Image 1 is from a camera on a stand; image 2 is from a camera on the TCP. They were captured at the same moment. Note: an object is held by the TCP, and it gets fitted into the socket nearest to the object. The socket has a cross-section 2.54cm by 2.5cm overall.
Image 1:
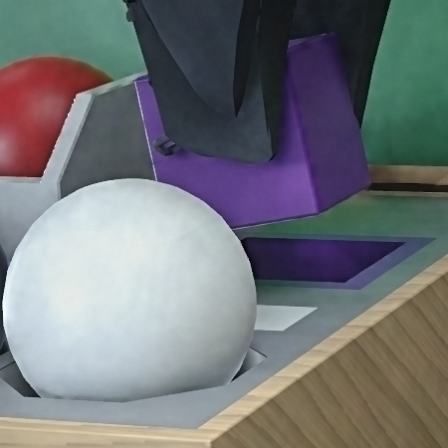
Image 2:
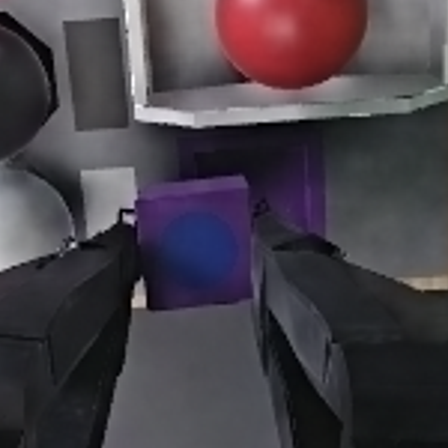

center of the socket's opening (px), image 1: (293, 258)
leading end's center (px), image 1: (272, 213)
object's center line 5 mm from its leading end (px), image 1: (265, 177)
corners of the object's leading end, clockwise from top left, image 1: (167, 241), (228, 210), (373, 186), (321, 215)
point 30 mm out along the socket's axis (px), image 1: (282, 47)
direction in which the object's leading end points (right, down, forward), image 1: [0.20, 0.98, 0.08]
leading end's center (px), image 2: (198, 230)
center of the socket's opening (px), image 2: (253, 202)
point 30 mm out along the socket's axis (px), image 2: (261, 251)
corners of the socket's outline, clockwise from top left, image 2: (193, 151), (309, 145), (311, 252), (199, 257)
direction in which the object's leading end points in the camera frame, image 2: [0.03, -0.11, 0.99]
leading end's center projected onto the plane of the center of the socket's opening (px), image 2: (199, 216)
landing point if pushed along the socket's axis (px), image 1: (276, 279)
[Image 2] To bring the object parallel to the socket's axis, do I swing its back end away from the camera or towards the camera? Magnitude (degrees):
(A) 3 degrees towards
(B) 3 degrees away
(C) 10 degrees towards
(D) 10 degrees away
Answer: D
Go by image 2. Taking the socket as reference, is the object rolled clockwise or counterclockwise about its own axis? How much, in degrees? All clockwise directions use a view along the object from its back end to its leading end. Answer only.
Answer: 3 degrees counterclockwise
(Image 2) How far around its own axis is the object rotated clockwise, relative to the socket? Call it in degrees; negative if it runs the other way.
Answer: -3
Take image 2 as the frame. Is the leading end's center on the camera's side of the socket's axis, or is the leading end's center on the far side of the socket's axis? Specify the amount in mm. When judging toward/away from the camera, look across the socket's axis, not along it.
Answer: 2 mm to the far side
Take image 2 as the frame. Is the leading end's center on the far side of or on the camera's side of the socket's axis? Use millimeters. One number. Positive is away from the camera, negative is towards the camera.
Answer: 2
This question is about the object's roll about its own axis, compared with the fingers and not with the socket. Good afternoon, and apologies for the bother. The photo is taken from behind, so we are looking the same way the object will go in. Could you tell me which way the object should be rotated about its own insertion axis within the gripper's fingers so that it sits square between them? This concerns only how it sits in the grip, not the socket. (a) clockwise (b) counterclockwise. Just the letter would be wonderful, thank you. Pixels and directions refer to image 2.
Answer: a
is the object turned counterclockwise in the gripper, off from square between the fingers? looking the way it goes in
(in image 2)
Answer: yes
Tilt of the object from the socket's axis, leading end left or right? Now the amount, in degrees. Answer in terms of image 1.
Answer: 9 degrees right
